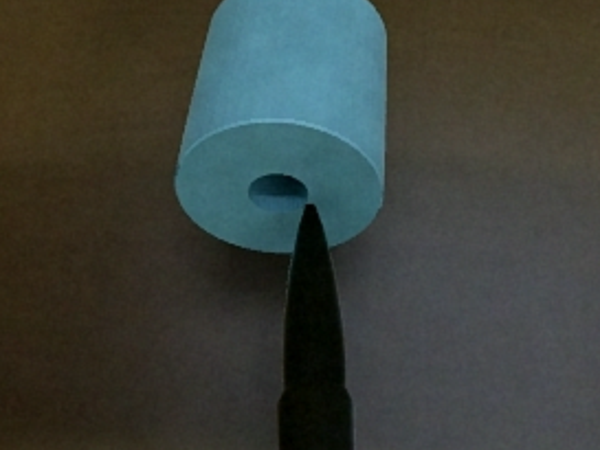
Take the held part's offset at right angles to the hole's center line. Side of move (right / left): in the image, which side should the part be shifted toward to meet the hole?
Left

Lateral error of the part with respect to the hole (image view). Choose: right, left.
Right

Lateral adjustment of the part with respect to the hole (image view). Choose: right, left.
Left

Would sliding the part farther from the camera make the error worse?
Yes

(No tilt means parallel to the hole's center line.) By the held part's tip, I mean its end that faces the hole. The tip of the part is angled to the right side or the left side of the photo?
It is angled to the left side.
